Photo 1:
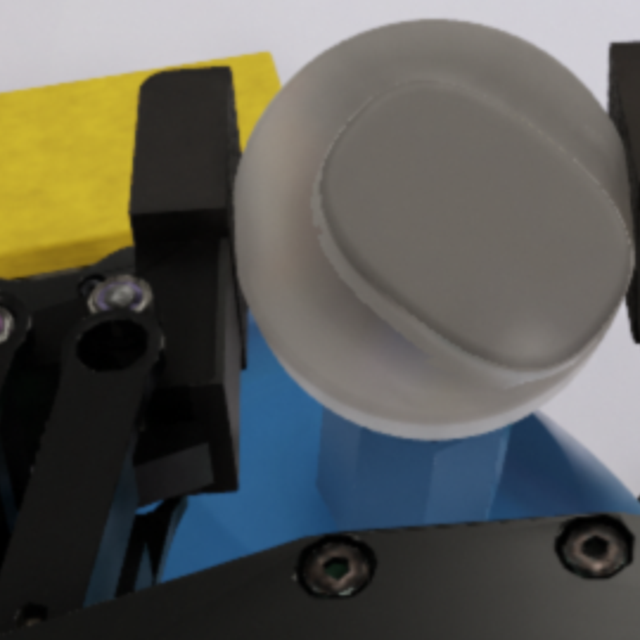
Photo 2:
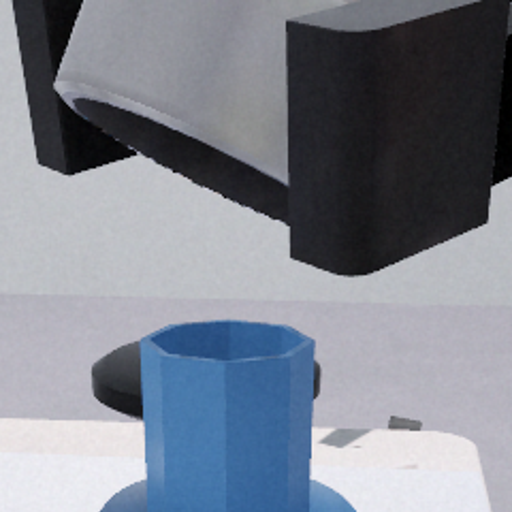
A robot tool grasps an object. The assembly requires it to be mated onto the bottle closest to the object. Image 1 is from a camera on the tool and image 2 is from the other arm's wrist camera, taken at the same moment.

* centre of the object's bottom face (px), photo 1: (433, 243)
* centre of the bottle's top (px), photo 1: (426, 365)
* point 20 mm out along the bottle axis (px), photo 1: (446, 230)
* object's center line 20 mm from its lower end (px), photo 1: (435, 195)
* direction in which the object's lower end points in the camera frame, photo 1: [-0.02, 0.35, 0.94]
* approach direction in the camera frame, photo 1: [-0.10, 0.74, 0.67]
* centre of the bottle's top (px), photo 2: (227, 339)
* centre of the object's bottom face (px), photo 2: (217, 174)
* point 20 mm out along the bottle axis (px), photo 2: (225, 127)
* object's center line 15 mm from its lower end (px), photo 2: (281, 13)
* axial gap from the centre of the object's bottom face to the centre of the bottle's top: 16.1 mm
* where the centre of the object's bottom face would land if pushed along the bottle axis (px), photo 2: (219, 343)
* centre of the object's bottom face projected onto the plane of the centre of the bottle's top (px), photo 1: (418, 350)
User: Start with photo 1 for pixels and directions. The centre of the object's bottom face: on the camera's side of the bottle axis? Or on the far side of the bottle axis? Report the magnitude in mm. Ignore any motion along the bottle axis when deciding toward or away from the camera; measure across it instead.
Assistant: far side, 1.5 mm
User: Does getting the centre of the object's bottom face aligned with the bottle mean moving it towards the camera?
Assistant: yes
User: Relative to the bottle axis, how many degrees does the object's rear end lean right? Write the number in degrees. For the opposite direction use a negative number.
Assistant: -1
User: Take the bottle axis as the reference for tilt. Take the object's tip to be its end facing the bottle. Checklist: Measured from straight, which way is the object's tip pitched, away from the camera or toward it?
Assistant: The tip is pitched 28° away from the camera.
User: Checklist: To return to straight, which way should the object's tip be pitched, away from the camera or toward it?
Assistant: The tip should be pitched 28° toward the camera.
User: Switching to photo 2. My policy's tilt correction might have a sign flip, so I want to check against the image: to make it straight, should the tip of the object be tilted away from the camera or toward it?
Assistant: The tip should be tilted away from the camera.
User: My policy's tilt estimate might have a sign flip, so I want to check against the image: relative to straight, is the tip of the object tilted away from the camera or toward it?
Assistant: The tip is tilted toward the camera.
